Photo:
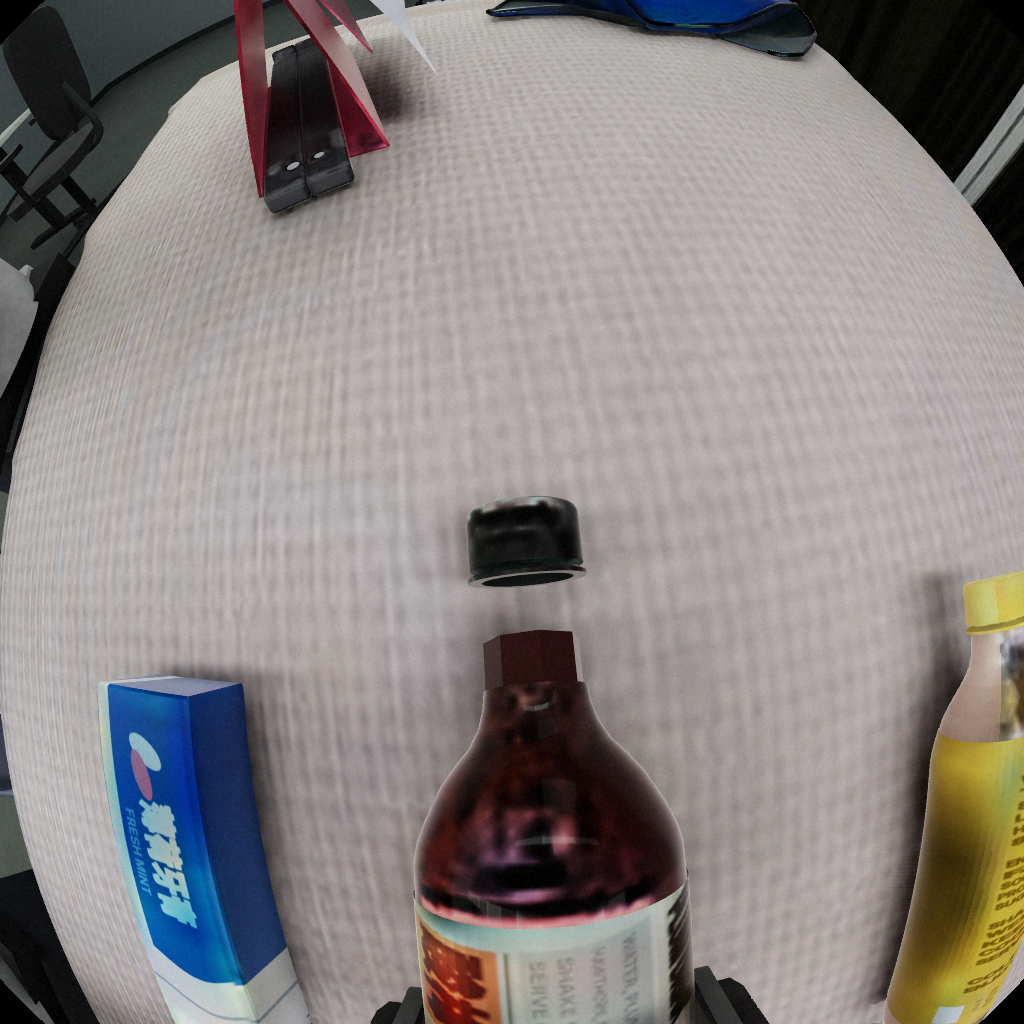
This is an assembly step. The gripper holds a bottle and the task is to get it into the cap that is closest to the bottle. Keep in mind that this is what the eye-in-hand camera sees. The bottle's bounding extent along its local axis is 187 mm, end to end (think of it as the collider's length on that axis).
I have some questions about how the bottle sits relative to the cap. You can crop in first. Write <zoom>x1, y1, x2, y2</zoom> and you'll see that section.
<zoom>220, 410, 680, 870</zoom>
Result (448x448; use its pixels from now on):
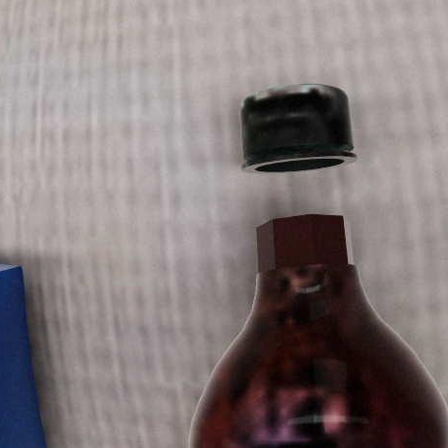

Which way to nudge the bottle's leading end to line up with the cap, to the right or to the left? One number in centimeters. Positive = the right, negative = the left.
0.05

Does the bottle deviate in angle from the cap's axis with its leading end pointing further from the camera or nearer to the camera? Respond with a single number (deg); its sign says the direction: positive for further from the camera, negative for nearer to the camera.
14

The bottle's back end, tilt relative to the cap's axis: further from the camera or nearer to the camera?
nearer
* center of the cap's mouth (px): (299, 165)
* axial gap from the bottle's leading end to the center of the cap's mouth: 1.52 cm
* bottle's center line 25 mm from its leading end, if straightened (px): (312, 320)
